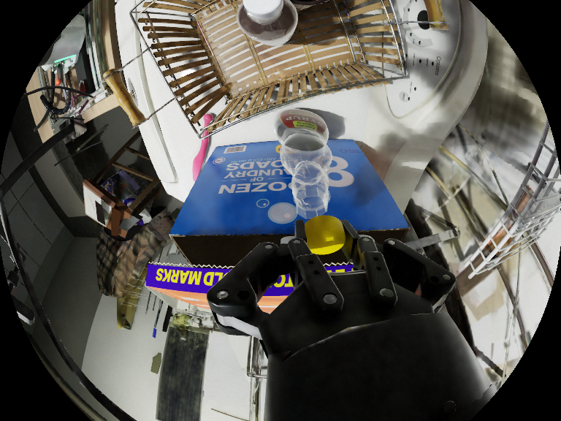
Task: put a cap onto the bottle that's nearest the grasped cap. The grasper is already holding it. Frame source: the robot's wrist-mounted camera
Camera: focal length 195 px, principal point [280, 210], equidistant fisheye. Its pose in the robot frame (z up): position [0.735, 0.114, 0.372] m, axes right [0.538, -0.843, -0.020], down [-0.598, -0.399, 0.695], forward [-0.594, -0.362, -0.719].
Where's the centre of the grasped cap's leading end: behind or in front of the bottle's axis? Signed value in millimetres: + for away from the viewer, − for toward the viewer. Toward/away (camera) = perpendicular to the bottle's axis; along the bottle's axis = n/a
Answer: 8
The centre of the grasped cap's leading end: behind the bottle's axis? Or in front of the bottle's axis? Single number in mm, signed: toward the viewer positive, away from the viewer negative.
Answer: -8
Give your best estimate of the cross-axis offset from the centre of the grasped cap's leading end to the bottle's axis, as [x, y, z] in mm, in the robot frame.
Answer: [1.0, 10.2, 0.0]
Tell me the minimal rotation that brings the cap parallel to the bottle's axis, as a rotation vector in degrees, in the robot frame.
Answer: [0, -1, 0]
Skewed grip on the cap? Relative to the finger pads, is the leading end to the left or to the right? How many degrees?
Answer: Left, 0.6 deg
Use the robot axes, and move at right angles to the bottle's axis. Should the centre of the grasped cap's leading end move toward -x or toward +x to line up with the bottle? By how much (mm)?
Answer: +x, 1 mm
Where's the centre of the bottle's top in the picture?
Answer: [312, 207]
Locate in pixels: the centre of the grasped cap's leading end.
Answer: [322, 229]
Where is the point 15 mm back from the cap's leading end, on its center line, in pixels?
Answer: [325, 243]
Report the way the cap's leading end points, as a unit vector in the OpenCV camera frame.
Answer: [0.01, -0.68, 0.73]
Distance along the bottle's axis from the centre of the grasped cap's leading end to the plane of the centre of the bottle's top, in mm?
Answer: 20 mm
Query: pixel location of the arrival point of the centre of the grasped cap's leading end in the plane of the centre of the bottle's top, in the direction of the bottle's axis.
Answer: [319, 212]
